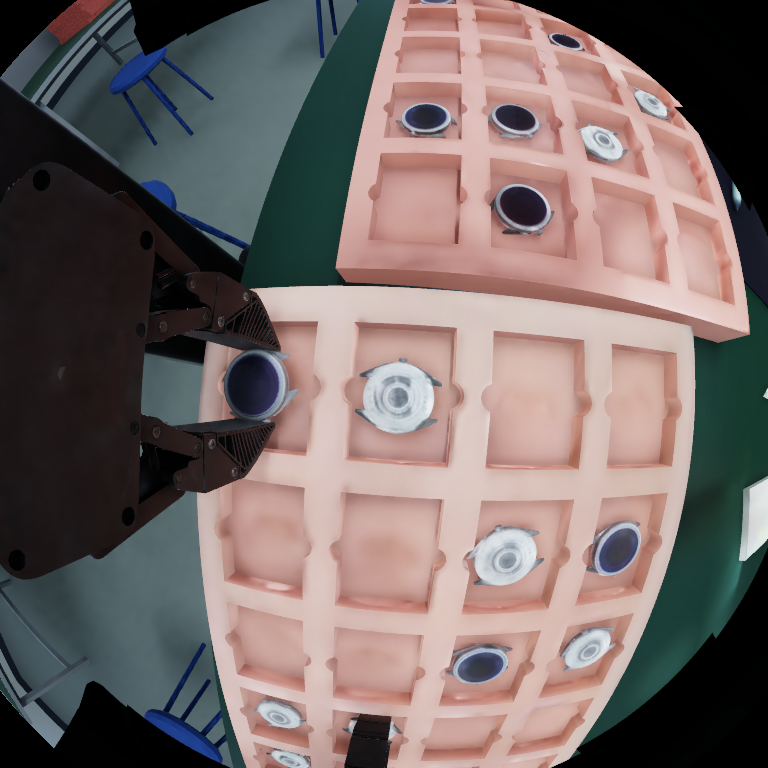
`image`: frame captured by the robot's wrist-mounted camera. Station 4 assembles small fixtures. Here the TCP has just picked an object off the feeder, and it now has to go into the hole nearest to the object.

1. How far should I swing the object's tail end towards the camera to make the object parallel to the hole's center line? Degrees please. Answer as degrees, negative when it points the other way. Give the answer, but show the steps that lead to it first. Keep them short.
If it were straight, the object would be seen about 27° from end-on
It's seen about 27° from end-on
Its tail end leans 27 - 27 = 0°
Final answer: 0
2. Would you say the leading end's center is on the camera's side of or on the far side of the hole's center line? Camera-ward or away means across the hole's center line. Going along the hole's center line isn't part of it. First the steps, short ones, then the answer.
Leading end at (260, 385), hole at (265, 386)
Gap along the axis ≈ 1.6 mm
Pushed straight in, it lands at (261, 385)
Its miss has a component of 4.5 px away from the camera
Scale that way ≈ 1.45 px/mm
Offset = 4.5 / 1.45 = 3.1 mm
Final answer: far side
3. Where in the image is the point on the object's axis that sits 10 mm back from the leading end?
(252, 385)
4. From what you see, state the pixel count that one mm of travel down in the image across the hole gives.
1.7
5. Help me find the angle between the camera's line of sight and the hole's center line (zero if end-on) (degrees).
26
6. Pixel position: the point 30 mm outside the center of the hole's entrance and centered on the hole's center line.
(241, 383)
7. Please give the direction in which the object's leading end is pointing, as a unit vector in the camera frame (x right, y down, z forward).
[0.10, 0.04, 0.99]
